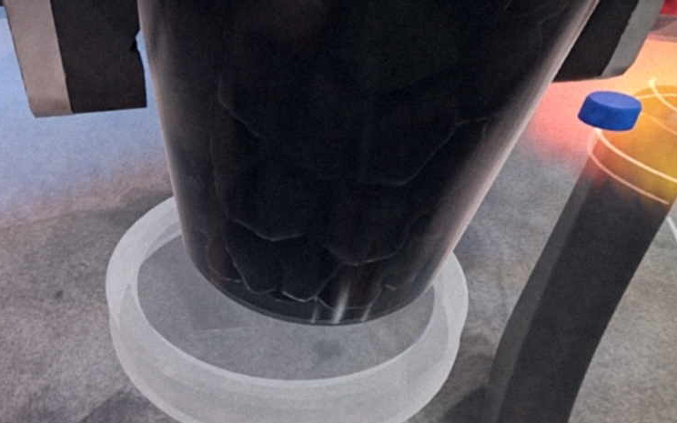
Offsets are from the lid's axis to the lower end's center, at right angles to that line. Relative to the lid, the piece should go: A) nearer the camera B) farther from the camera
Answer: A

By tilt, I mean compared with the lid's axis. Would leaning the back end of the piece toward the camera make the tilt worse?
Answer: Yes

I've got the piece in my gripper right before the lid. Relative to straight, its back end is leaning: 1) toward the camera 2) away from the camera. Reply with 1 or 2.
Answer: 1

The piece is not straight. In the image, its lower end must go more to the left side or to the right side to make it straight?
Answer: right

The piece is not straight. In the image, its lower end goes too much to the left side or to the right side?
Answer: left

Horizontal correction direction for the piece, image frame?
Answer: left
